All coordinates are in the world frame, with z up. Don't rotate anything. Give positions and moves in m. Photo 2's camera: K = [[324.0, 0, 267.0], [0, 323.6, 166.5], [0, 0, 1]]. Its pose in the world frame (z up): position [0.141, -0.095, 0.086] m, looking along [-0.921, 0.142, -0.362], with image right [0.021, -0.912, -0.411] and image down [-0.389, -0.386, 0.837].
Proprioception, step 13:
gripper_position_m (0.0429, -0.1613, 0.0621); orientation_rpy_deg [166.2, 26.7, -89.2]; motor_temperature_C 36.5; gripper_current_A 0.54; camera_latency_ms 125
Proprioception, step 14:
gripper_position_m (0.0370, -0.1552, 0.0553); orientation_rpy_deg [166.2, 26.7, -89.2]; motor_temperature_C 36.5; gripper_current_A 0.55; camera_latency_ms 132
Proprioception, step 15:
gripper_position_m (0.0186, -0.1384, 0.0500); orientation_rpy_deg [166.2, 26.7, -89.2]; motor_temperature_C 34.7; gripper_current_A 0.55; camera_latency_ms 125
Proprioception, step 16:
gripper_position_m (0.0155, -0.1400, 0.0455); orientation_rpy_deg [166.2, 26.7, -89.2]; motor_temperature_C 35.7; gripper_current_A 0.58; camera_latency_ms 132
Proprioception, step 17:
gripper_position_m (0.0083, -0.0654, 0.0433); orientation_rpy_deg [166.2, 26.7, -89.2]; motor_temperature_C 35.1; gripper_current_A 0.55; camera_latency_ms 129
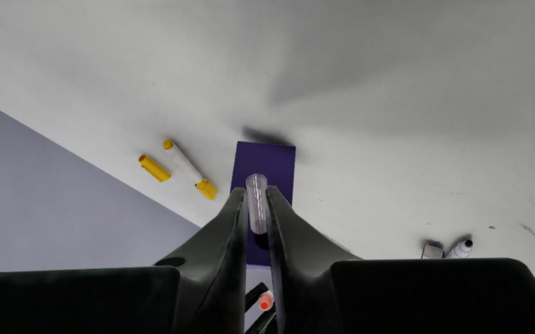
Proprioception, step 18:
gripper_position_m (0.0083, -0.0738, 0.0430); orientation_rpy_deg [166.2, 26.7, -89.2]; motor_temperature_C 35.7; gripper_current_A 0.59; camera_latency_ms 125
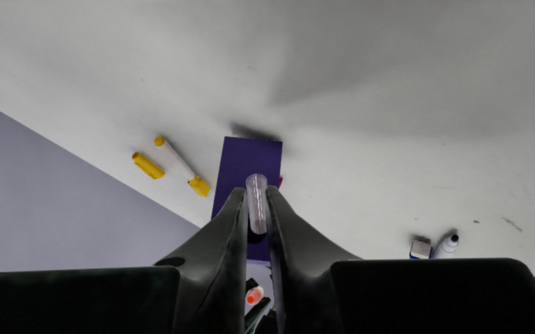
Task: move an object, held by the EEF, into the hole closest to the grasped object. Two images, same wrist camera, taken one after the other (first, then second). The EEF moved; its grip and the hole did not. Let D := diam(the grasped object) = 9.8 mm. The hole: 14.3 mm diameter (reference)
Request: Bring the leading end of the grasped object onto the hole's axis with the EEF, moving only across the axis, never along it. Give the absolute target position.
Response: (0.0083, -0.0709, 0.0454)

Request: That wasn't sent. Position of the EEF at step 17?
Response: (0.0083, -0.0654, 0.0433)

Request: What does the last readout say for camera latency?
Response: 125 ms
